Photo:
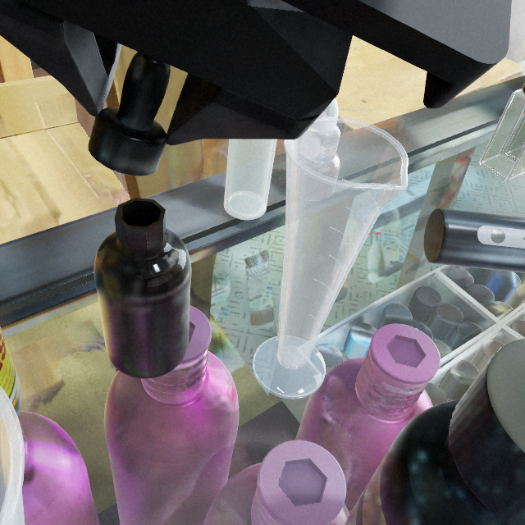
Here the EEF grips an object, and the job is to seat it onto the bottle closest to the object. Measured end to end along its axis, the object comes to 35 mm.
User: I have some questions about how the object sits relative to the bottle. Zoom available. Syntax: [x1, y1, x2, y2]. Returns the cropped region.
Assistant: [0, 0, 290, 290]
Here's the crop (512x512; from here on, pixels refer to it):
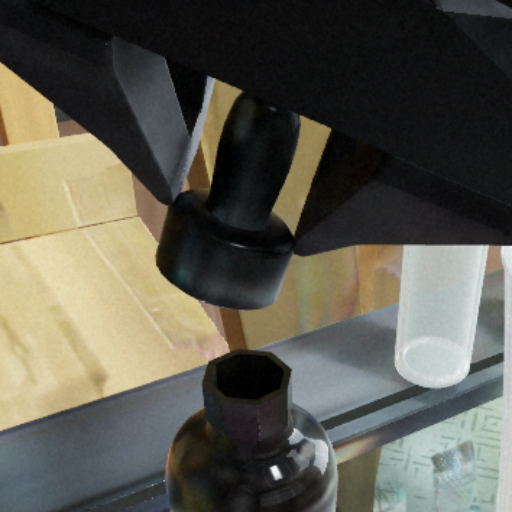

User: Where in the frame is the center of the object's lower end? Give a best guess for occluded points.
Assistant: (216, 279)

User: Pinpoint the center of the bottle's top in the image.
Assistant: (247, 375)

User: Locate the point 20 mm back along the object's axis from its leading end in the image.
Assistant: (248, 177)

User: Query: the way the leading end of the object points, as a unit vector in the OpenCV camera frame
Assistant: [-0.40, 0.75, 0.53]

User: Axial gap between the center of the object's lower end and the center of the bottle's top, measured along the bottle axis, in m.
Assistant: 0.0199 m

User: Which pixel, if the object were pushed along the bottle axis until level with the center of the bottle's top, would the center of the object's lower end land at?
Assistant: (223, 366)

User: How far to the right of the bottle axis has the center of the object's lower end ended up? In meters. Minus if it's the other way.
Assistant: -0.0043

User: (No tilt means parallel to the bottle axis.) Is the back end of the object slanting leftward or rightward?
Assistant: It slants rightward.

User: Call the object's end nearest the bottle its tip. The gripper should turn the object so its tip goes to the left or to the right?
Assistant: So the tip goes to the right.

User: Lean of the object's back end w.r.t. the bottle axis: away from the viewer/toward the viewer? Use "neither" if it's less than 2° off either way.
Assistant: Away

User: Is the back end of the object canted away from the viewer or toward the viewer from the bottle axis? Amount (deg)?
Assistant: 5° away

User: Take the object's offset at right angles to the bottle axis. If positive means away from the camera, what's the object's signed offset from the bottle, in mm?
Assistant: +3.2 mm
